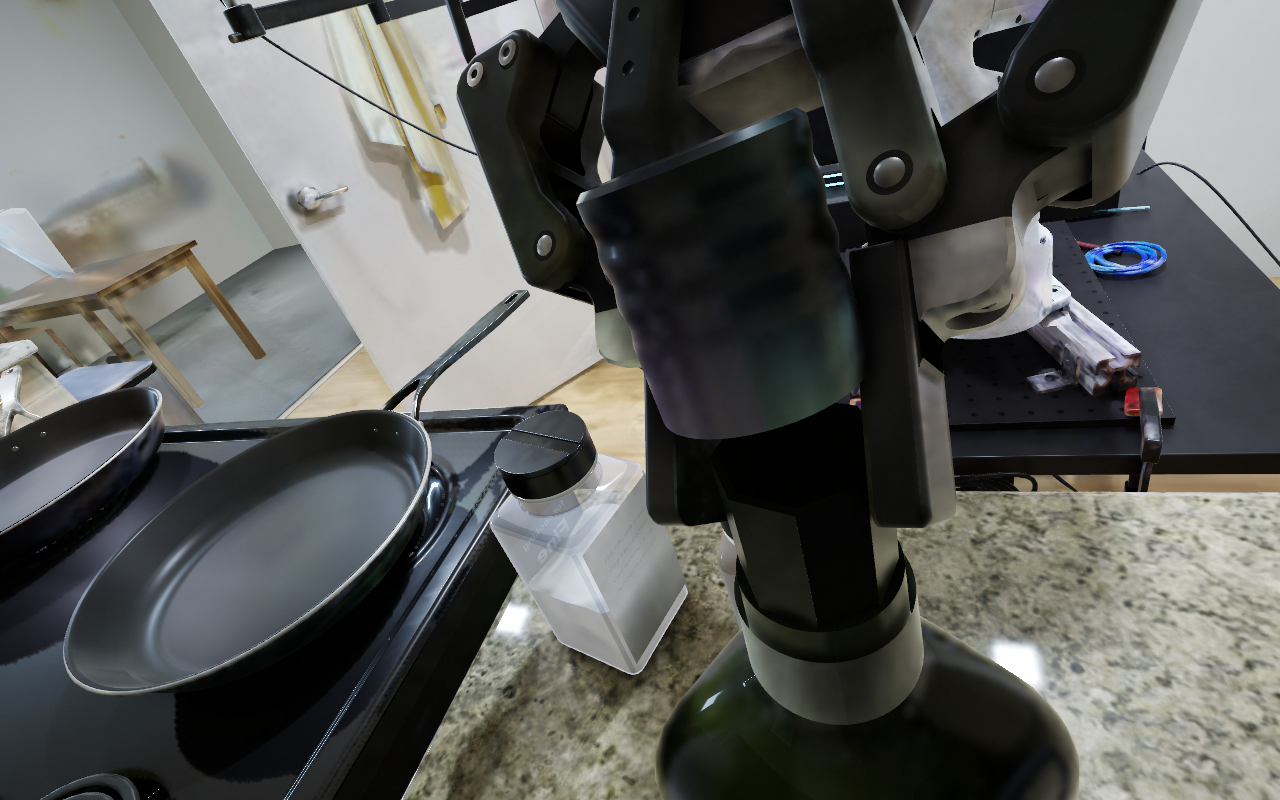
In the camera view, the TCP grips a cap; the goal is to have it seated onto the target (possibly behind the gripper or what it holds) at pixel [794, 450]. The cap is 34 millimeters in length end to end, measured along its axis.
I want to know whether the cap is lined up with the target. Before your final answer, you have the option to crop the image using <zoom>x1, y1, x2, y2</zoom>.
<zoom>460, 0, 1100, 640</zoom>
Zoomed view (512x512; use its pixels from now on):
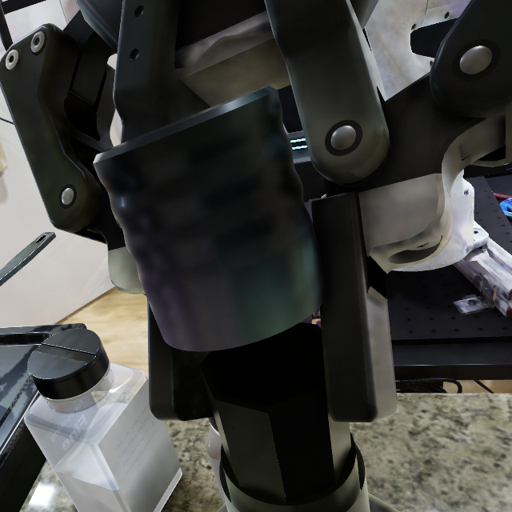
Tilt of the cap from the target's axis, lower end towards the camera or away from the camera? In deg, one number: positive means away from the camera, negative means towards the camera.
-13
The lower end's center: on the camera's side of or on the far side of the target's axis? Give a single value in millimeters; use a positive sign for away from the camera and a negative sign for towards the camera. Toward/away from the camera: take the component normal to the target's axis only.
5.2
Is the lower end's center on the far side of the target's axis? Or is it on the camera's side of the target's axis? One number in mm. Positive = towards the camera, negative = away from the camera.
-5.2
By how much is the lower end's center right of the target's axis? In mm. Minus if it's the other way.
-2.7
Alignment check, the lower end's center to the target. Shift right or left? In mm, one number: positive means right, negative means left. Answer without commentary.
2.7
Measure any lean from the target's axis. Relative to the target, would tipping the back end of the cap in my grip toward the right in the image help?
Yes
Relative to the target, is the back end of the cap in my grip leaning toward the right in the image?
No
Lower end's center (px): (241, 307)
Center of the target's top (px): (267, 360)
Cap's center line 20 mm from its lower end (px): (207, 203)
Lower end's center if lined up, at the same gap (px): (260, 321)
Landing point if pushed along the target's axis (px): (249, 345)
